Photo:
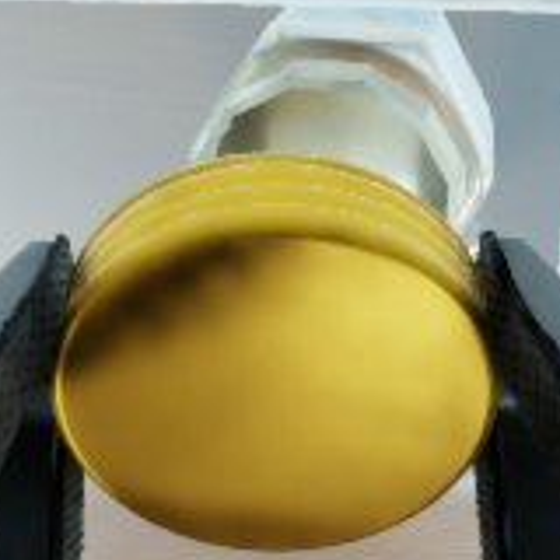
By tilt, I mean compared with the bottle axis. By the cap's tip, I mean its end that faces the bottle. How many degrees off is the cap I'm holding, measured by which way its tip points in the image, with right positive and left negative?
-13°
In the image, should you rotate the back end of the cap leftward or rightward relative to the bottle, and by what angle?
Leftward, 13°
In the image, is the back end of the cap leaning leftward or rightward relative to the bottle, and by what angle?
Rightward, 13°
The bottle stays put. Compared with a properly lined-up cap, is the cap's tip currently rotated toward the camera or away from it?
The tip is rotated 4° toward the camera.
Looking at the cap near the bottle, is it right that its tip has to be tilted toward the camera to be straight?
No
